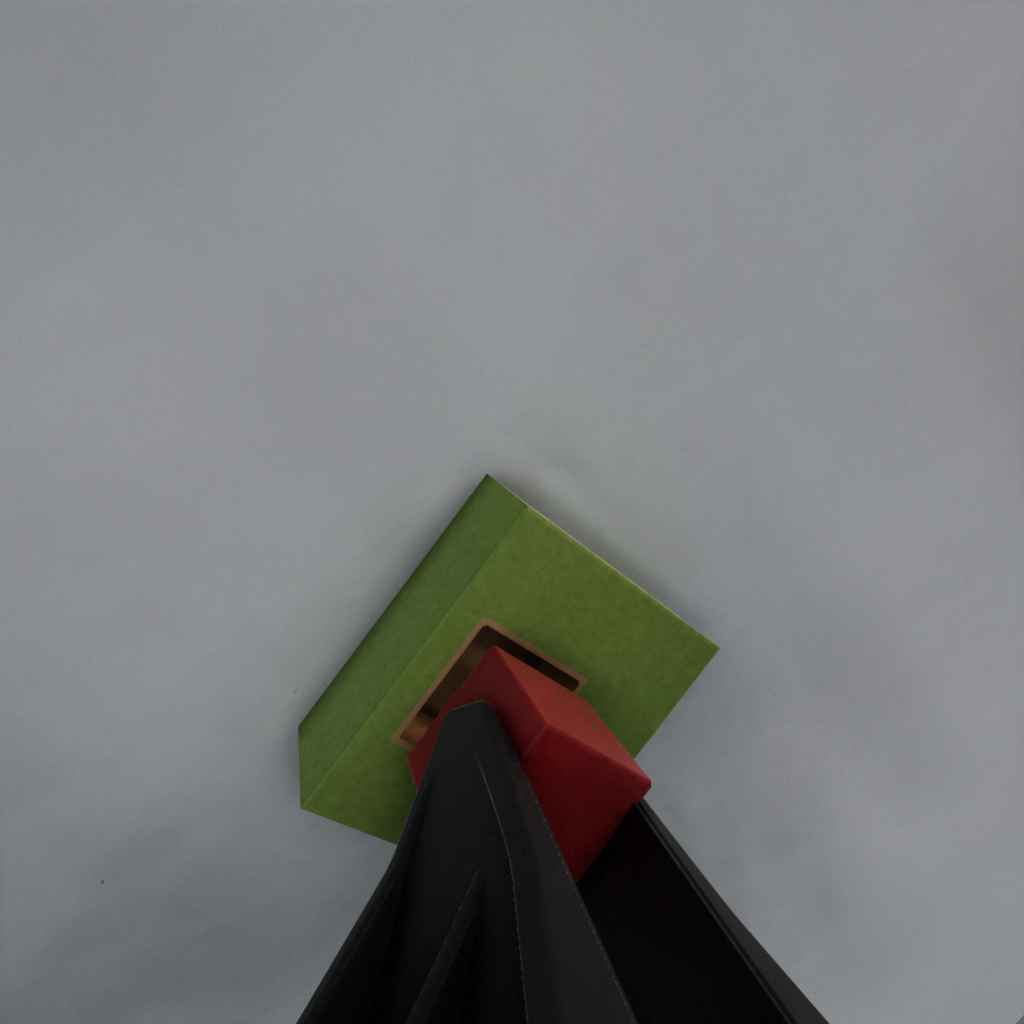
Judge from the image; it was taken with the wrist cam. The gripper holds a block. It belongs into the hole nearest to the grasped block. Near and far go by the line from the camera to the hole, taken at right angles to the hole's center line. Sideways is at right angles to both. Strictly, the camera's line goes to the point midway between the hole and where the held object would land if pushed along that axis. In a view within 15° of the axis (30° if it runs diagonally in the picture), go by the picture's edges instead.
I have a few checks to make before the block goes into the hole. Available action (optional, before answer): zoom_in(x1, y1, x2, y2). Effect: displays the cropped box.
zoom_in(290, 590, 590, 890)
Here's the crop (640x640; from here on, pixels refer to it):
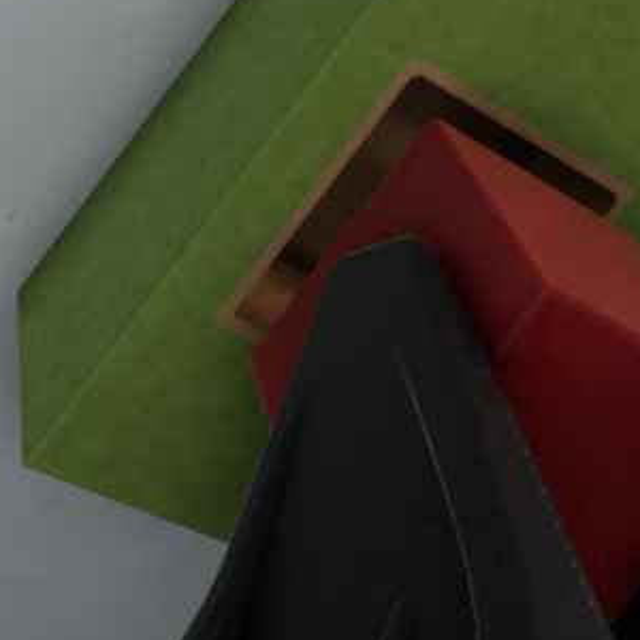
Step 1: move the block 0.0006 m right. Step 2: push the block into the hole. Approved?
Yes. It's already straight, so go ahead.
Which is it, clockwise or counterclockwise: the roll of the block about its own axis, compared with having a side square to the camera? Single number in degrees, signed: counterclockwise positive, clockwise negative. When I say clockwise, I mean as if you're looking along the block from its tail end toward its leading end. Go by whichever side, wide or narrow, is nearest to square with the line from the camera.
28
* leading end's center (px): (446, 292)
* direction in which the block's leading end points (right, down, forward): [-0.33, -0.28, 0.90]
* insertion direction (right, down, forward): [-0.32, -0.28, 0.90]
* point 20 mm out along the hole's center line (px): (498, 376)
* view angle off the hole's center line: 38 deg
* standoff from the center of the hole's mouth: 0.0064 m
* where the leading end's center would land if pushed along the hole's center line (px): (428, 256)
